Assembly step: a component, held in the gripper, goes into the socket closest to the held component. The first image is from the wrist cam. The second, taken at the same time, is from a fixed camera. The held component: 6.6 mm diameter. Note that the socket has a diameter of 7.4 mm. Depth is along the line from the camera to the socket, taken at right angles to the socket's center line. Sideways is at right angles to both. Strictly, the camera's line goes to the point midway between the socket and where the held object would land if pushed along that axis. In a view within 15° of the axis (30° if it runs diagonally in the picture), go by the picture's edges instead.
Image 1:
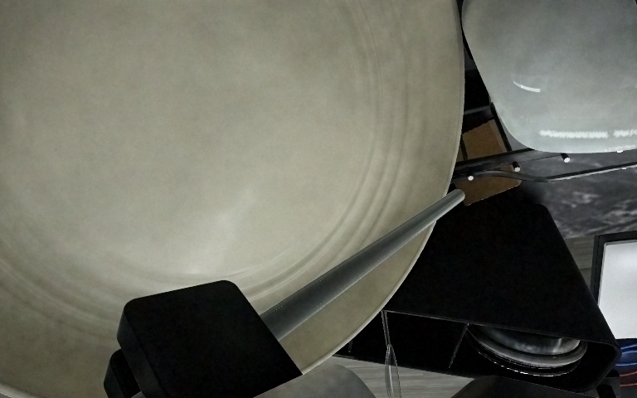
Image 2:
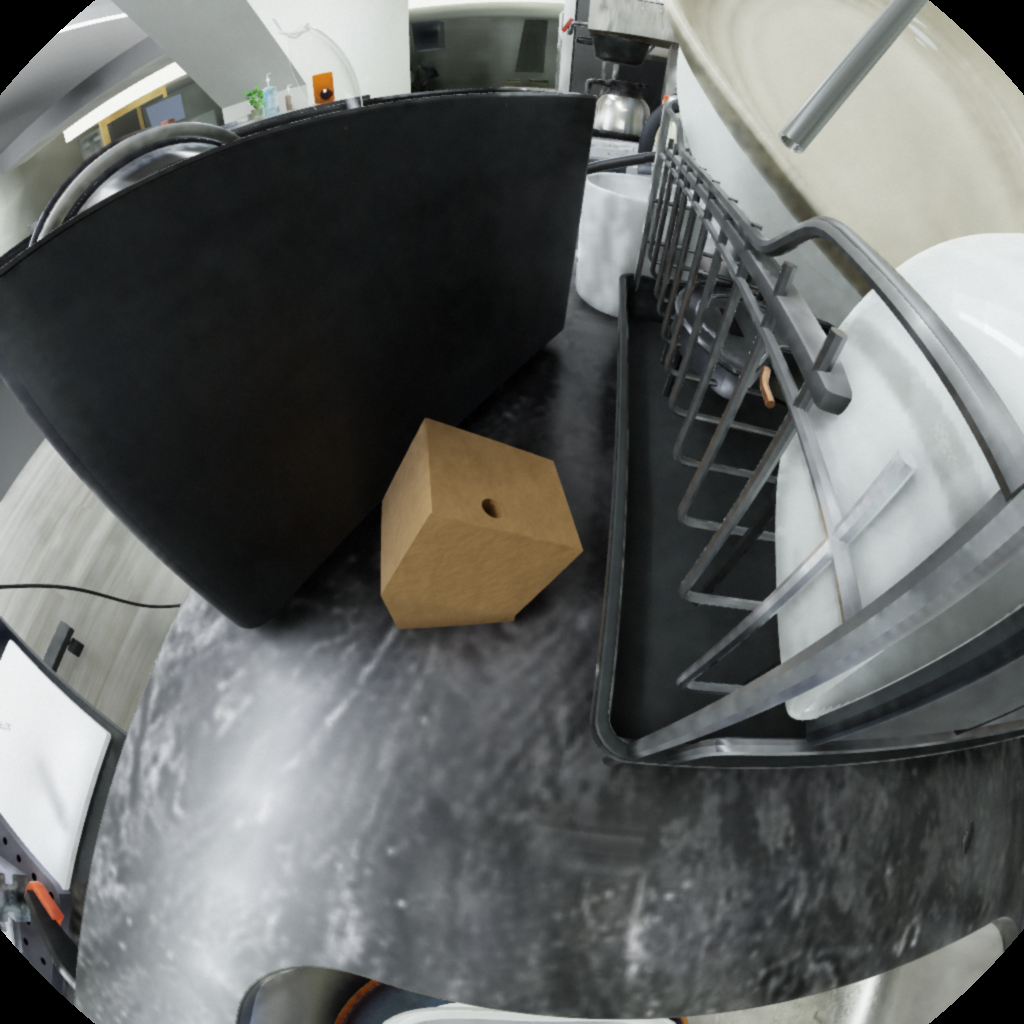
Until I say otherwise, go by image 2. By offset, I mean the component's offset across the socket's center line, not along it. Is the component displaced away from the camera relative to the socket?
Yes
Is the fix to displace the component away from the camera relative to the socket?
No
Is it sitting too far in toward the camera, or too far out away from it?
Too far out away from it
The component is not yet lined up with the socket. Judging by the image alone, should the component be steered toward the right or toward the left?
Toward the left
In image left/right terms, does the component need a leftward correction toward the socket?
Yes
